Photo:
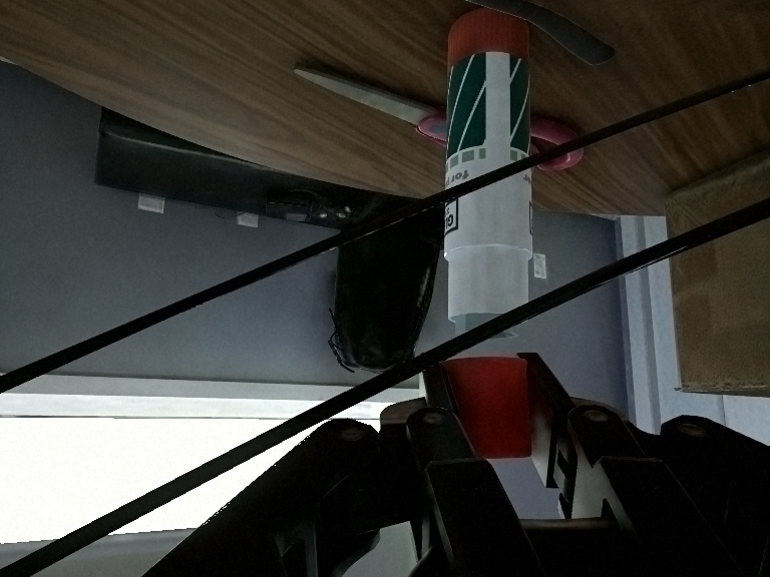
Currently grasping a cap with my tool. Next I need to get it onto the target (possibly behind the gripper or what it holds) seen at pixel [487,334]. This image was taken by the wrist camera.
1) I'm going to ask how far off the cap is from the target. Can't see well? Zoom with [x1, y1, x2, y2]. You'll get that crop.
[390, 310, 570, 490]
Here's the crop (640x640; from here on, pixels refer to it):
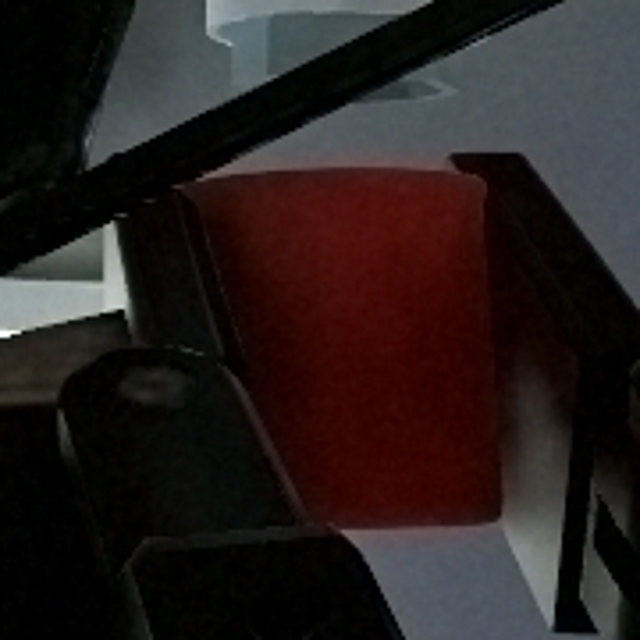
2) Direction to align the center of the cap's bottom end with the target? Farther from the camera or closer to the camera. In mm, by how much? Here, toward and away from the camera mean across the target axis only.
0 mm
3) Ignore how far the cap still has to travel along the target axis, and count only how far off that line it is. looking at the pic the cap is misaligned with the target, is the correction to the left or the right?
to the right
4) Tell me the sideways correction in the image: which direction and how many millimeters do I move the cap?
Right, 2 mm
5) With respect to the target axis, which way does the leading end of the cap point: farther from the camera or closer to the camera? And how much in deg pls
2° farther
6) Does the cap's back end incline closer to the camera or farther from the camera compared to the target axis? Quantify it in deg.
2° closer
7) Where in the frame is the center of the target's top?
(346, 89)
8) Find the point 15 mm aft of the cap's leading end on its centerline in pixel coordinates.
(334, 374)
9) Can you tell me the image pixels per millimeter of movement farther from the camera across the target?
1.7
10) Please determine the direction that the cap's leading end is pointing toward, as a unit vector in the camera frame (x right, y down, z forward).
[-0.01, -0.97, 0.26]
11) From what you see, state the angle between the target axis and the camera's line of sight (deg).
82
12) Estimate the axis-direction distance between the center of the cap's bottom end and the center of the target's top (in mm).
8
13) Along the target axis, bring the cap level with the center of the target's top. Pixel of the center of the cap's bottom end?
(323, 89)
